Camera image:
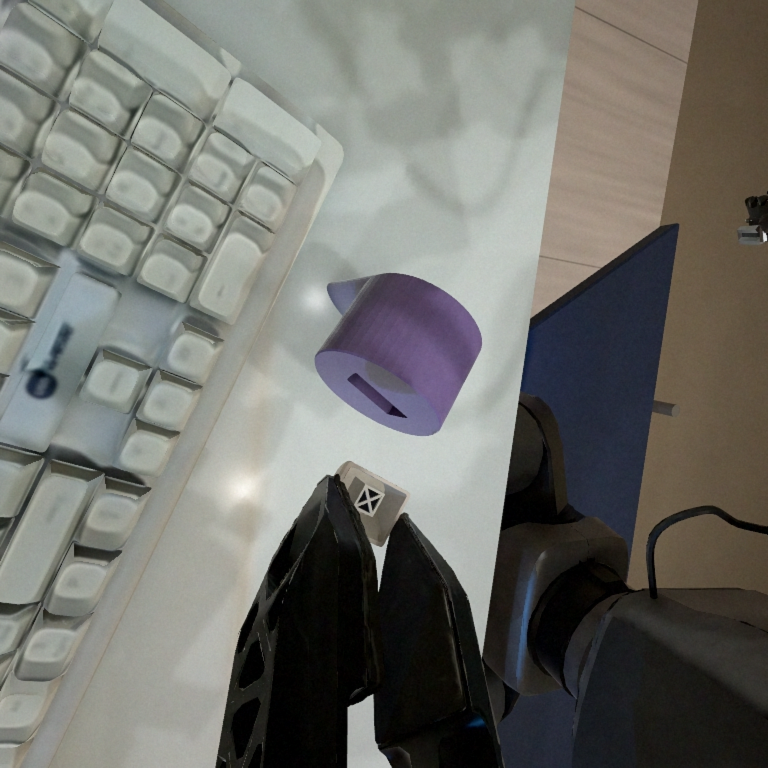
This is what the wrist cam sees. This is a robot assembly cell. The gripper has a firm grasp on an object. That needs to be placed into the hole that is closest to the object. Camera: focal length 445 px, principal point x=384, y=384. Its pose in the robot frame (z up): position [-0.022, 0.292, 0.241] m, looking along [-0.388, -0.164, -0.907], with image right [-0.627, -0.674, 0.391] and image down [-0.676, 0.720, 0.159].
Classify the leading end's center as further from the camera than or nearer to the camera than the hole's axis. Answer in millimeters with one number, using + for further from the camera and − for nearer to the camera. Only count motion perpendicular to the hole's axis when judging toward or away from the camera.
-7
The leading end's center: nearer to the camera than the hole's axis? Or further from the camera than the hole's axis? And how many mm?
7 mm nearer
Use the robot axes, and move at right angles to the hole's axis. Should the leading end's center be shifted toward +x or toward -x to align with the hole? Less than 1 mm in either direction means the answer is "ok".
+x
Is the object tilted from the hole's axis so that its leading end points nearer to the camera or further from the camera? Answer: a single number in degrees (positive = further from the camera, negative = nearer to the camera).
-14
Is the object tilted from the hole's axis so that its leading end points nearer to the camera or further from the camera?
Nearer
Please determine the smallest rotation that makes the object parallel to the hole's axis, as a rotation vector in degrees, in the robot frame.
[12, 3, -7]
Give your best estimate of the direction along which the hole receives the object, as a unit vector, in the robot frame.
[0.09, -0.95, -0.29]
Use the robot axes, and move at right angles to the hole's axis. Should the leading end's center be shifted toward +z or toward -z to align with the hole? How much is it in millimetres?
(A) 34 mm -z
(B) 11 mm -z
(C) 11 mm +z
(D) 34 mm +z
B
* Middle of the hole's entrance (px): x=375, y=396
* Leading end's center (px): x=375, y=473
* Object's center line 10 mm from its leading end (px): x=358, y=504
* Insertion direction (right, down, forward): [0.48, -0.79, 0.38]
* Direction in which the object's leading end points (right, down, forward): [0.48, -0.86, 0.14]
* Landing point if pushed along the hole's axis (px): x=411, y=409
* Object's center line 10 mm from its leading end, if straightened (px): x=358, y=504
